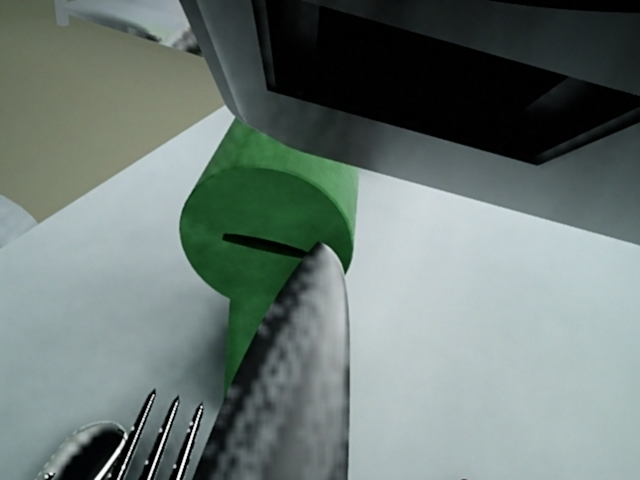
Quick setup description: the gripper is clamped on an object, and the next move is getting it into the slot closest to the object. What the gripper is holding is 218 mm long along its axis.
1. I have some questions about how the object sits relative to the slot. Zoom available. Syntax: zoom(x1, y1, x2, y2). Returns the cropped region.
zoom(120, 10, 510, 400)
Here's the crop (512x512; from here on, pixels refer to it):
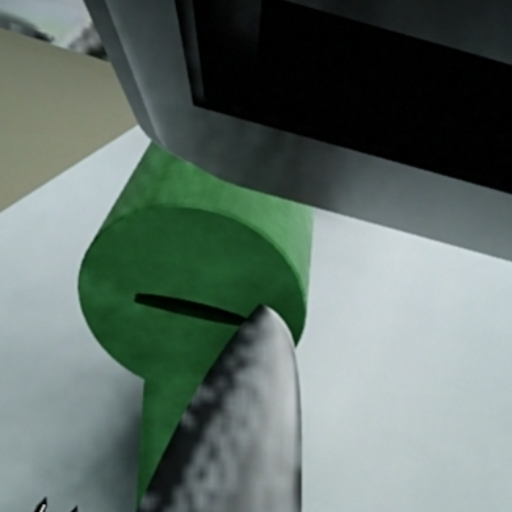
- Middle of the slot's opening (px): (190, 309)
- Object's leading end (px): (267, 307)
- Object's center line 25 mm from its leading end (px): (240, 443)
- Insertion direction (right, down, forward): [0.10, -0.57, 0.81]
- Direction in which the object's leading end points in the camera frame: [0.12, -0.58, 0.81]
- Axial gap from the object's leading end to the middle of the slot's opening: 10.3 mm
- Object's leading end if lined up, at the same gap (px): (177, 350)
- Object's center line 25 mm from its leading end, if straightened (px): (246, 443)
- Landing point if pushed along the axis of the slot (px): (273, 267)
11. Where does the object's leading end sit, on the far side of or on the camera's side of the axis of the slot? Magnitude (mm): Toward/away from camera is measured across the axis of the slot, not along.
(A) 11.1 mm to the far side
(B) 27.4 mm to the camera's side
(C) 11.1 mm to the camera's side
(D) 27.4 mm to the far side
C
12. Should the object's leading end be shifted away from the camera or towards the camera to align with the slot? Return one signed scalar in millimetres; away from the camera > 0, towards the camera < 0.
+11.1
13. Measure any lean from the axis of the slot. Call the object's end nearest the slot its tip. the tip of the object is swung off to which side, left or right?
right
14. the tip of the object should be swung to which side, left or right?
left
